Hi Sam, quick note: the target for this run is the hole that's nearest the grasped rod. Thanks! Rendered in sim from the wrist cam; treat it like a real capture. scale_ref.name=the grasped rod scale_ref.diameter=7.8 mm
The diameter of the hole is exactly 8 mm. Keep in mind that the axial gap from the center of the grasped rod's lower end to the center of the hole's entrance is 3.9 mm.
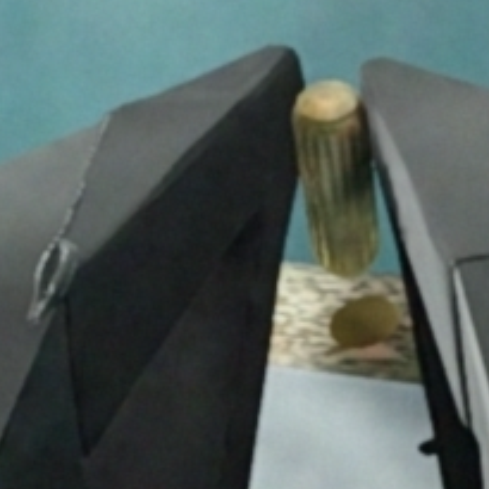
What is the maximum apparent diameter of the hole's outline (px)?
73 px
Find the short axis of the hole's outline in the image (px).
50 px
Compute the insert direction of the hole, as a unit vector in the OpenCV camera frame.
[0.24, 0.78, 0.57]
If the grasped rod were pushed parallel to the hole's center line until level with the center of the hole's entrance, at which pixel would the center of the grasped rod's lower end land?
(356, 283)
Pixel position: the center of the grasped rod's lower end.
(348, 259)
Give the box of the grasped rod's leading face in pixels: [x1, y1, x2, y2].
[316, 235, 379, 283]
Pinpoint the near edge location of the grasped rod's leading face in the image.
(355, 282)
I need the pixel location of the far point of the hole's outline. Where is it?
(356, 299)
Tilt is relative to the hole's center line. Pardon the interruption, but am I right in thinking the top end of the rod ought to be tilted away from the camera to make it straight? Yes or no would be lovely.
Yes
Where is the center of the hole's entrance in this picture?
(363, 322)
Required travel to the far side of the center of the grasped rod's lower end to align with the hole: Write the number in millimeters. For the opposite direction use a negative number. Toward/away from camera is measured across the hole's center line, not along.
-7
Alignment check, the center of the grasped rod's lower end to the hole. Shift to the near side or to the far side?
Near side
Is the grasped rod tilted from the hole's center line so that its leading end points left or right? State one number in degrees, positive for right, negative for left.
-8
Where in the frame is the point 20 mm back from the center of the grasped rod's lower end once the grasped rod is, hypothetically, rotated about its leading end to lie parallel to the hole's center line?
(300, 121)
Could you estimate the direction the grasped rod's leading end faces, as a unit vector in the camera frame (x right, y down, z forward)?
[0.08, 0.72, 0.68]
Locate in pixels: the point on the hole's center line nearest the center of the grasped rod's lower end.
(355, 297)
